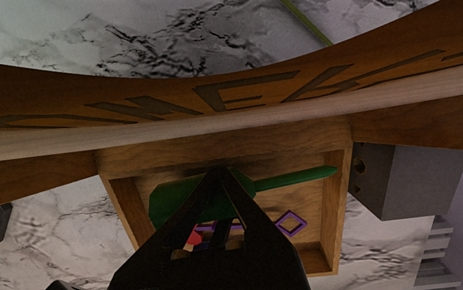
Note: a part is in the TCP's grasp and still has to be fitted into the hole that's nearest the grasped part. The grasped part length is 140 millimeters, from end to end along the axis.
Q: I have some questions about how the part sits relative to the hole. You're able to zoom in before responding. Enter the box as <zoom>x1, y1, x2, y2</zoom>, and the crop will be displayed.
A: <zoom>280, 110, 410, 240</zoom>
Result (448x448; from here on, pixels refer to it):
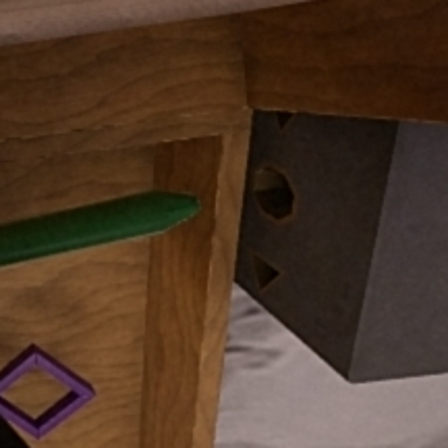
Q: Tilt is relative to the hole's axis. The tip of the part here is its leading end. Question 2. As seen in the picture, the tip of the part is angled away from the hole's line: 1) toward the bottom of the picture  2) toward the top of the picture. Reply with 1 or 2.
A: 2
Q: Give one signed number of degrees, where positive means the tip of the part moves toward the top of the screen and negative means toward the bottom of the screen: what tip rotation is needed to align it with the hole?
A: -5.1
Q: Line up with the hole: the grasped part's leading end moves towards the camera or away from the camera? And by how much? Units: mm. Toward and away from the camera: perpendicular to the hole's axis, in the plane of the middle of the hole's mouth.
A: away, 4.8 mm
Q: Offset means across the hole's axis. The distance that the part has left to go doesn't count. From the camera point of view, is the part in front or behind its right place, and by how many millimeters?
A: In front, 4.8 mm
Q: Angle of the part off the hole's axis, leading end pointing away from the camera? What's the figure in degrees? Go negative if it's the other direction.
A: -4.6
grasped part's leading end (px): (195, 202)
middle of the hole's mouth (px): (272, 192)
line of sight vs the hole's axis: 55.6°
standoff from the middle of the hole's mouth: 19.5 mm
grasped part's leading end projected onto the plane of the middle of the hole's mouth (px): (288, 190)
